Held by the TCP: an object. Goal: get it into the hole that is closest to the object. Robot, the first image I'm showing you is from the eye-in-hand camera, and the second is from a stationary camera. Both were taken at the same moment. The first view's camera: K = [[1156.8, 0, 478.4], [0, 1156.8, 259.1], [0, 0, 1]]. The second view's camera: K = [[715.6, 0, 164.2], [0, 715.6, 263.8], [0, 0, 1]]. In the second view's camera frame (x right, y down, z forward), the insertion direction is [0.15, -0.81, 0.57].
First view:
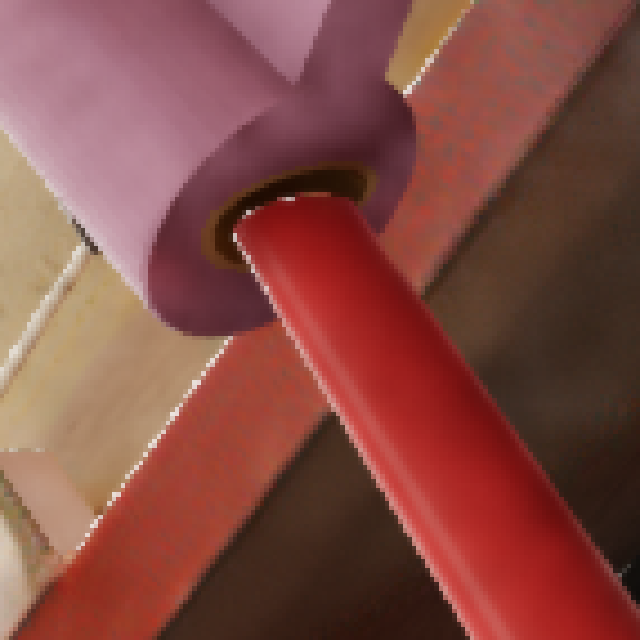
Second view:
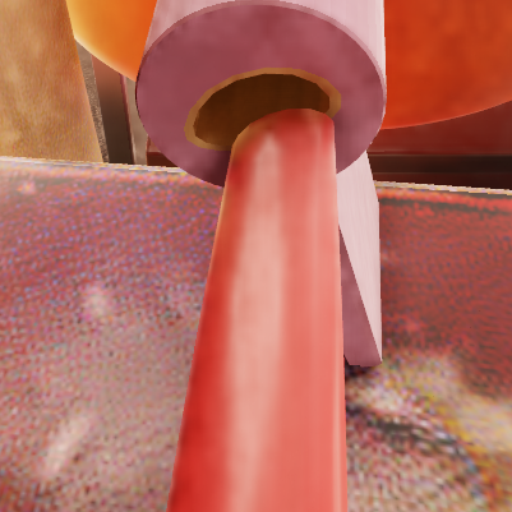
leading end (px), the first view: (288, 214)
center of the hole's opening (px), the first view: (291, 216)
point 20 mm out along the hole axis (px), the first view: (413, 345)
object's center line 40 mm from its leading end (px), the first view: (513, 553)
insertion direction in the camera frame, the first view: [-0.65, -0.63, 0.42]
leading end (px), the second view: (280, 129)
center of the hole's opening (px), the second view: (256, 111)
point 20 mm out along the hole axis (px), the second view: (243, 225)
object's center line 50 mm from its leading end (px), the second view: (252, 461)
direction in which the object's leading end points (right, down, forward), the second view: [0.16, -0.71, 0.69]
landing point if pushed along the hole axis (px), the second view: (281, 119)
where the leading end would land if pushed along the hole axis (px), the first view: (277, 202)
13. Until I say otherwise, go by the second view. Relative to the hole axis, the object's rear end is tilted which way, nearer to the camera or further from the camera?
nearer
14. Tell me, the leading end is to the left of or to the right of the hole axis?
right
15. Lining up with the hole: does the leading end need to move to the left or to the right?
left
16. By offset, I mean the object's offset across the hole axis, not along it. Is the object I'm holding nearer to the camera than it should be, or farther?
It's farther than it should be.
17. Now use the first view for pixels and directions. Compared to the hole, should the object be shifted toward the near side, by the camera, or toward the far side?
Toward the far side, 3.7 mm.
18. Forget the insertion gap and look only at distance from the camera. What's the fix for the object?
Move it away from the camera.
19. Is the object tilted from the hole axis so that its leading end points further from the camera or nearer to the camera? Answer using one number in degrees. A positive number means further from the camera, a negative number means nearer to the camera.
-3
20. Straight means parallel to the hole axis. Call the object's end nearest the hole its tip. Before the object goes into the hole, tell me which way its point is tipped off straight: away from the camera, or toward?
Toward
